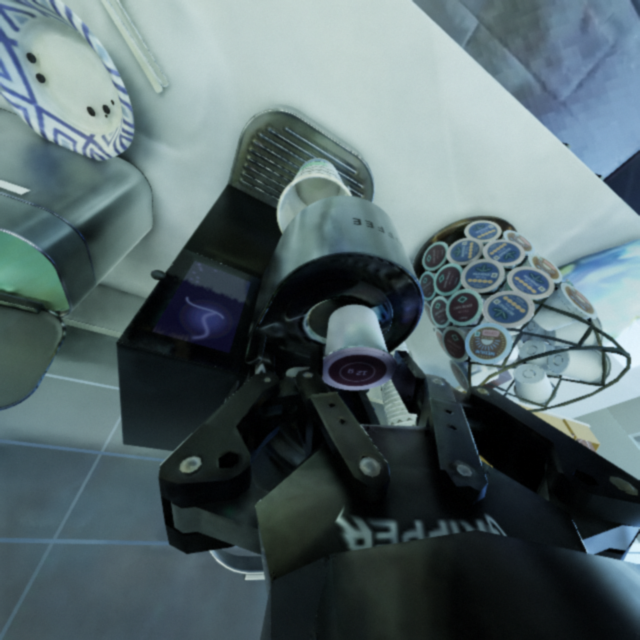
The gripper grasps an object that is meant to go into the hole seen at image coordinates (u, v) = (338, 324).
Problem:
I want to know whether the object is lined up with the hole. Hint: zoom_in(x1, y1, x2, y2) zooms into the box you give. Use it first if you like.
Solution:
zoom_in(250, 220, 440, 410)
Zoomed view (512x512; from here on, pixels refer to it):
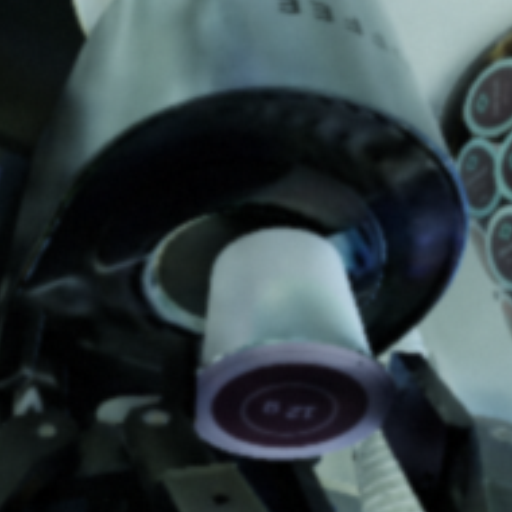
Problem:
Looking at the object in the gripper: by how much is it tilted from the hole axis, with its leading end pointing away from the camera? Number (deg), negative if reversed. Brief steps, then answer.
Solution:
Leading end at (276, 273)
30 mm back along its center line: (284, 360)
If it were straight, that would be at (287, 360)
The difference has a component of 0.5 px toward the camera
At about 2.32 px/mm, that's 0.5 / 2.32 = 0.2 mm
Its rear end leans asin(0.2 / 30) = 0° that way
Answer: 0
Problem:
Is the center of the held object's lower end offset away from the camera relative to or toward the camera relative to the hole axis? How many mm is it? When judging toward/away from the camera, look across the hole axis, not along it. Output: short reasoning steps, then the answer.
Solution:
Leading end at (276, 273), hole at (238, 280)
Gap along the axis ≈ 4.2 mm
Pushed straight in, it lands at (275, 263)
Its miss has a component of 13.8 px toward the camera
Scale that way ≈ 2.34 px/mm
Offset = 13.8 / 2.34 = 5.9 mm
Answer: Toward, 5.9 mm
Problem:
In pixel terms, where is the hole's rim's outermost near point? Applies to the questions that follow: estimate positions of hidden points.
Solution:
(230, 211)
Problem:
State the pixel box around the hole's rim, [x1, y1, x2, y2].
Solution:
[146, 211, 331, 337]
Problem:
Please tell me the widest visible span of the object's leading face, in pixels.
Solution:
131 px
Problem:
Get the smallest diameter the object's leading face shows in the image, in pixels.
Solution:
89 px
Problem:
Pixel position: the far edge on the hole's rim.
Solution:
(245, 336)
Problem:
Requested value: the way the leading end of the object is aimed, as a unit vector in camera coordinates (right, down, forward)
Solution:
[0.02, -0.72, 0.69]
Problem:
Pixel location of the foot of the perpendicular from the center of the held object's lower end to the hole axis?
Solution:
(239, 291)
